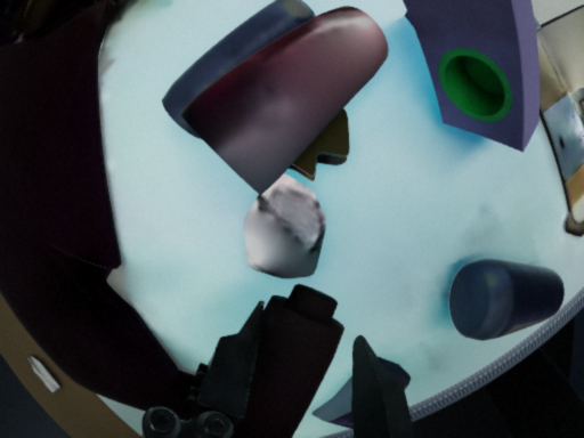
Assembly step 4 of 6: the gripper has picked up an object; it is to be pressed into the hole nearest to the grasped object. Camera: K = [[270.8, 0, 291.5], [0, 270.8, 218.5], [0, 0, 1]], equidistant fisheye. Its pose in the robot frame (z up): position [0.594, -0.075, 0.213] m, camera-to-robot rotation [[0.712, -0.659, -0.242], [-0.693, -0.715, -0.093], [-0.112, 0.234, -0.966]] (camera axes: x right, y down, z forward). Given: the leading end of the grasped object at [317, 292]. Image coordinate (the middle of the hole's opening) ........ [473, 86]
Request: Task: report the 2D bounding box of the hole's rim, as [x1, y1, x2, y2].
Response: [444, 55, 504, 115]

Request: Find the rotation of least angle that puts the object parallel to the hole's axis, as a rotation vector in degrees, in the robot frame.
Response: [-6, -6, -21]

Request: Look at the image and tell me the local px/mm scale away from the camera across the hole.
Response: 1.3

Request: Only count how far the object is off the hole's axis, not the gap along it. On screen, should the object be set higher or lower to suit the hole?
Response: higher

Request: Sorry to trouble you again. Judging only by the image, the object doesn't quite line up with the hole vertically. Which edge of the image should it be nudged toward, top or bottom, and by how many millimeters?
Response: Top, 11 mm

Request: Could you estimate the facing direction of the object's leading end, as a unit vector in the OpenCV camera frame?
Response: [0.40, -0.91, 0.10]

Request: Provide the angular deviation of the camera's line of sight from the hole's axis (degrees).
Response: 42 degrees

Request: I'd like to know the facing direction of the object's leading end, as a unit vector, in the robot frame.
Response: [0.86, 0.37, -0.35]

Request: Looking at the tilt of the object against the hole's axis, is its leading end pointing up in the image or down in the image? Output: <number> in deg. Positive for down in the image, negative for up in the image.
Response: -23

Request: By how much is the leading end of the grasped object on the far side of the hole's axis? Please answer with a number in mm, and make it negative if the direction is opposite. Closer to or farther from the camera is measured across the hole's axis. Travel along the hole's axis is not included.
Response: 4

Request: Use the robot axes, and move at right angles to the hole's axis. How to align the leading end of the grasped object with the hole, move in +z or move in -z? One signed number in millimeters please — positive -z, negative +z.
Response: -1

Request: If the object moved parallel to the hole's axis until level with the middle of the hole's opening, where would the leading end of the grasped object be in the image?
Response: [485, 104]

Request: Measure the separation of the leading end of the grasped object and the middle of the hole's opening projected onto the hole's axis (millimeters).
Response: 127 mm

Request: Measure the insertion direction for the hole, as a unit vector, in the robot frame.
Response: [0.96, 0.00, -0.27]

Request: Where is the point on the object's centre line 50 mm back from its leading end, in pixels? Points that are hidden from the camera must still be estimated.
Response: [268, 392]

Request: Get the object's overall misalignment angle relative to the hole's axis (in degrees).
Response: 23 degrees
